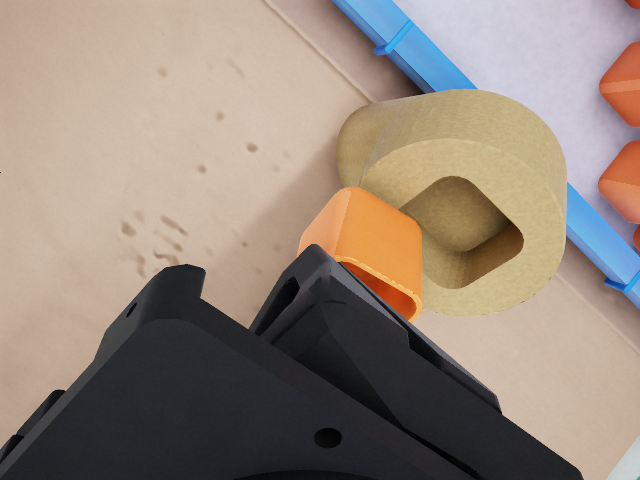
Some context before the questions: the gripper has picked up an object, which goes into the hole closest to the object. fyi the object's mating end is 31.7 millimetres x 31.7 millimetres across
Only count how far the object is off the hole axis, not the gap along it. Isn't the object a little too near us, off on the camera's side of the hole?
No

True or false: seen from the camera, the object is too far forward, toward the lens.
False

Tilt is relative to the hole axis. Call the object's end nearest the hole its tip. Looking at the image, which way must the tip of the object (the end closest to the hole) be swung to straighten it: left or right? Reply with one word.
right

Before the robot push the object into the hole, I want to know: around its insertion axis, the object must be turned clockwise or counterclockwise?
Clockwise

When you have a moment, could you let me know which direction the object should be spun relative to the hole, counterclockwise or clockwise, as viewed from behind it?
Clockwise

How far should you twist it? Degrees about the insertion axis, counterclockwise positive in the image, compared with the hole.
-8.5

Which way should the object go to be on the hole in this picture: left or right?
right

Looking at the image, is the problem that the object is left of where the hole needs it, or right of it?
It's left of it.

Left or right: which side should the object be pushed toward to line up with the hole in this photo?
right

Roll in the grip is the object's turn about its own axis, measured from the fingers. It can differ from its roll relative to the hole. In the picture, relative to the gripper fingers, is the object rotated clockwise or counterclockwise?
It's rotated counterclockwise.
